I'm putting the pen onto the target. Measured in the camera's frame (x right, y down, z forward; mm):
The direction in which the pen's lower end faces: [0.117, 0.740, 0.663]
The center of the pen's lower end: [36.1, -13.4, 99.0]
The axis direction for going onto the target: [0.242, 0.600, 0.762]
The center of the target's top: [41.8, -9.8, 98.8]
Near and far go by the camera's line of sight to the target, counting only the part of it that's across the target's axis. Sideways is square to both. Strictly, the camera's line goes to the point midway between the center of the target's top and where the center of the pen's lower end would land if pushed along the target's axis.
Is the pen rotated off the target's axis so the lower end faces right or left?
left
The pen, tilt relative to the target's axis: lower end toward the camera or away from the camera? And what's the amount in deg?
toward, 11 degrees
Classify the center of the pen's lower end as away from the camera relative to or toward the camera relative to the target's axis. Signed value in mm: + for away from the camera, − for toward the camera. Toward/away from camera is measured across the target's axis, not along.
1
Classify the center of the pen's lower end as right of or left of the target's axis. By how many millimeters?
left, 6 mm
